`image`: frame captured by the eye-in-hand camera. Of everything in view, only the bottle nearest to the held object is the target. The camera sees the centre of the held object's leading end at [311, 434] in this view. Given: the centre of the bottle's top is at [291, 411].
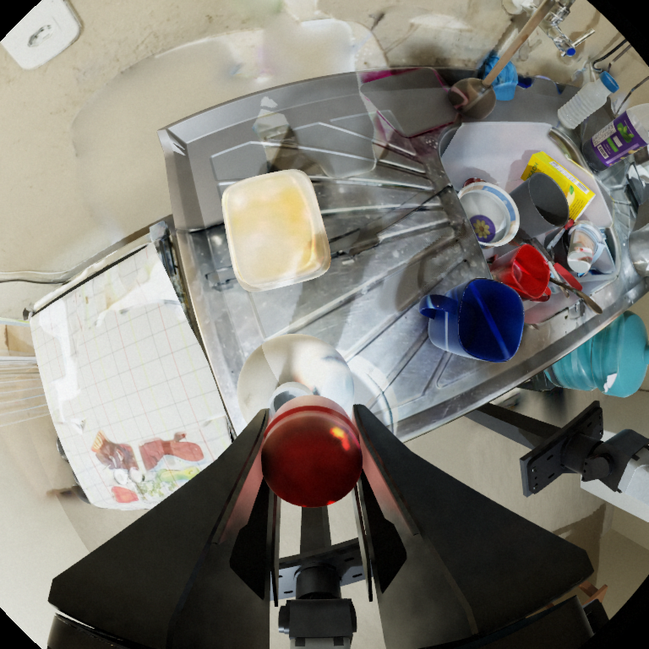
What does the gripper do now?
Swing the held object's back end 3.2° toward the bottom of the picture, pivoting on its leading end. Move the held object 9.0 mm to the left. Then push it straight on.
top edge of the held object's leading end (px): [311, 394]
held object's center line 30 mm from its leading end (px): [312, 467]
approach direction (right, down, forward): [-0.05, 0.04, 1.00]
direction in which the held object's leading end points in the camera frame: [-0.05, 0.10, 0.99]
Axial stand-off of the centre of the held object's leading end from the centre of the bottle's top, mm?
Can't tell exactly from nearly end-on: roughly 27 to 42 mm. A look from the side would settle it.
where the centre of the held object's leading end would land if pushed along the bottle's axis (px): [311, 410]
